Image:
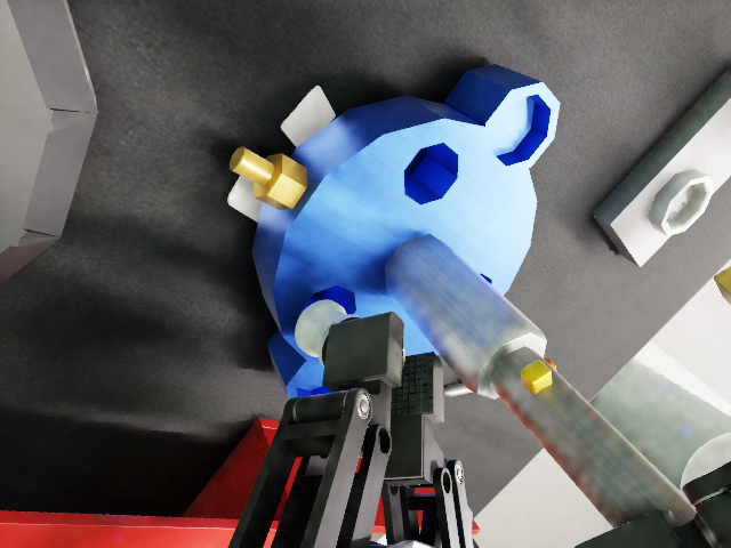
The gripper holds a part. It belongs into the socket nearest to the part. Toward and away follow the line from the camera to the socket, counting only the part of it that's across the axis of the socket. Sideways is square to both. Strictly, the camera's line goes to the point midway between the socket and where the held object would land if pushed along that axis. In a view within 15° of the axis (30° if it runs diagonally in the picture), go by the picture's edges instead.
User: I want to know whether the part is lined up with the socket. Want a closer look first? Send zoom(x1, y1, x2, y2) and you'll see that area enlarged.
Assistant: zoom(230, 200, 410, 380)
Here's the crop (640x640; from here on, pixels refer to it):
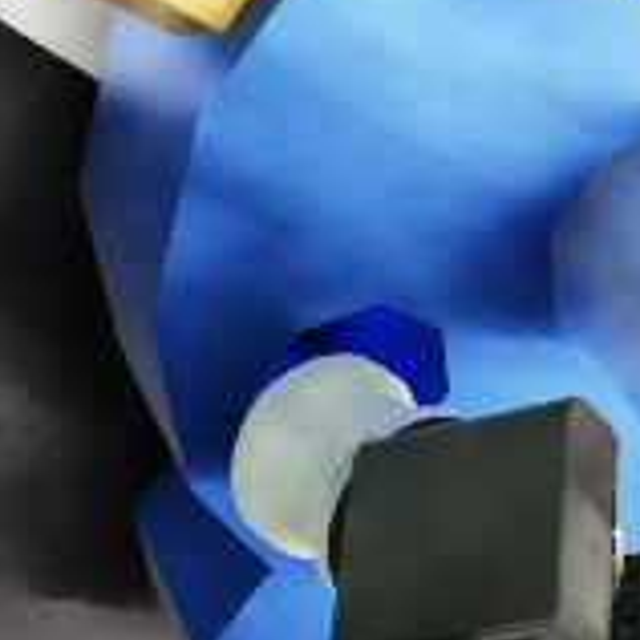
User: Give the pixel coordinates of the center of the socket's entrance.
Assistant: (354, 394)
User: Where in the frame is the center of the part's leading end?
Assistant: (310, 443)
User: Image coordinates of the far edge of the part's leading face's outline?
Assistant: (350, 504)
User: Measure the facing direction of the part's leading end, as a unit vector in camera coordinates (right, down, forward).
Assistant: [-0.63, -0.32, 0.70]
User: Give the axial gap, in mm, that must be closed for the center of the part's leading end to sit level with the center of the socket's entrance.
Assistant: 5 mm
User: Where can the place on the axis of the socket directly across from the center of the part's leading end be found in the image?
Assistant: (374, 426)
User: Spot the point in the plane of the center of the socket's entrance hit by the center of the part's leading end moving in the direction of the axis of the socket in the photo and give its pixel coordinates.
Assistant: (290, 410)
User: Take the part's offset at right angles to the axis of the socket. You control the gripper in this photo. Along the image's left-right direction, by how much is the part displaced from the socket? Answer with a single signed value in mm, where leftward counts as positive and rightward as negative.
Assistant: +6 mm
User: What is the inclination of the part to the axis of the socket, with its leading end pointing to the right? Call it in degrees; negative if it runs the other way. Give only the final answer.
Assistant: -17.0
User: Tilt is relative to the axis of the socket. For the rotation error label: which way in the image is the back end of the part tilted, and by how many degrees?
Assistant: Right, 17.0°
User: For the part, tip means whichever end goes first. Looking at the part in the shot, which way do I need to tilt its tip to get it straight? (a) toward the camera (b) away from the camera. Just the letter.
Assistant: a
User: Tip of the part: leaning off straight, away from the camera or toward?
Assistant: Away
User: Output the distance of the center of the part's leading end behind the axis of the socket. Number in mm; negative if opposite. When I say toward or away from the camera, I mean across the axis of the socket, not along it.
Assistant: -3
